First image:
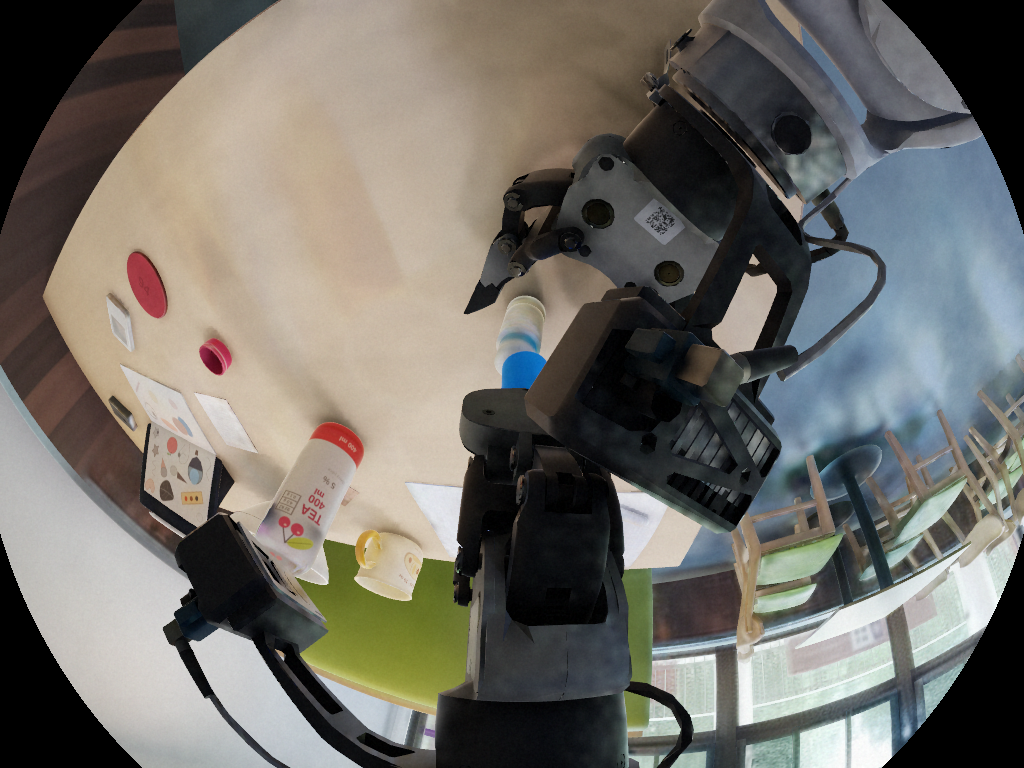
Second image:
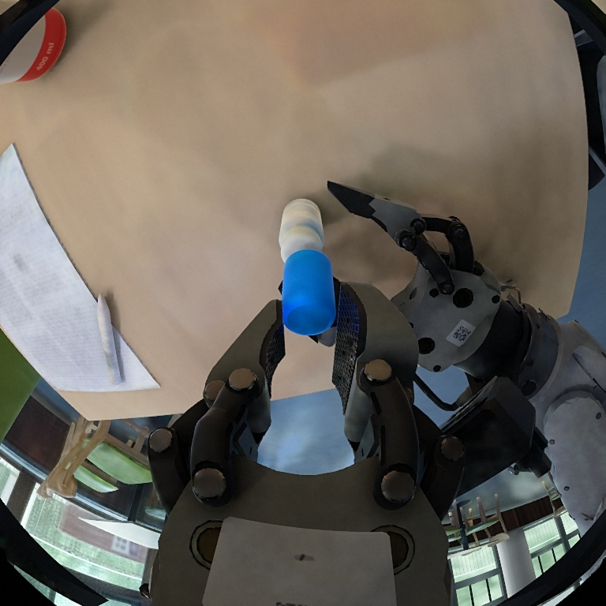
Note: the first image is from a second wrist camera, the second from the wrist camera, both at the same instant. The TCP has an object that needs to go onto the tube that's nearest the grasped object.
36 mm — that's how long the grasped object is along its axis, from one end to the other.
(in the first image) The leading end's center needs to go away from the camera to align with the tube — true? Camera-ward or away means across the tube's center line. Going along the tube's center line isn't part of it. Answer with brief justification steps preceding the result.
The first image: leading end at (525, 369), tube at (513, 365)
The second image: leading end at (307, 268), tube at (301, 253)
Let g be the gap along the axis, d the offset away from the first image's camera, and s the offset to the right in the first image
s ≈ 6.5 mm
In the first image it looks 0.6 mm out along the axis: 0.62 g + 0.78 d - 0.02 s = 0.6
In the second image it looks 3.2 mm across the axis (right is positive): -1.0 d + 0.01 s = 3.2
Solving: g = 5.1 mm, d = -3.1 mm
So: yes
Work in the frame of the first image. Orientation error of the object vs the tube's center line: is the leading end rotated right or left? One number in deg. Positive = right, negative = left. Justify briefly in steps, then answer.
Leading end at (525, 369)
10 mm back along its center line: (525, 382)
If it were straight, that would be at (523, 381)
The difference has a component of 2.9 px right
At about 1.97 px/mm, that's 2.9 / 1.97 = 1.5 mm
Its tail end leans asin(1.5 / 10) = 9° that way, so its leading end points left
So: -9
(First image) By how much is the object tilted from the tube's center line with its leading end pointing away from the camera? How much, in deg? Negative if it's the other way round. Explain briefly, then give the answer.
Leading end at (525, 369)
10 mm back along its center line: (525, 382)
If it were straight, that would be at (523, 381)
The difference has a component of 0.2 px away from the camera
At about 1.5 px/mm, that's 0.2 / 1.5 = 0.1 mm
Its tail end leans asin(0.1 / 10) = 1° that way, so its leading end points toward the camera
So: -1
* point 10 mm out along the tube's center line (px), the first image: (511, 377)
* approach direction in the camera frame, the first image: [0.15, -0.64, 0.75]
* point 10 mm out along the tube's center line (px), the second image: (301, 262)
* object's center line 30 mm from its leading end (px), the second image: (308, 310)
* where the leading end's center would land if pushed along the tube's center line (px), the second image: (307, 264)
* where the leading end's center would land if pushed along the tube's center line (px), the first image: (526, 363)
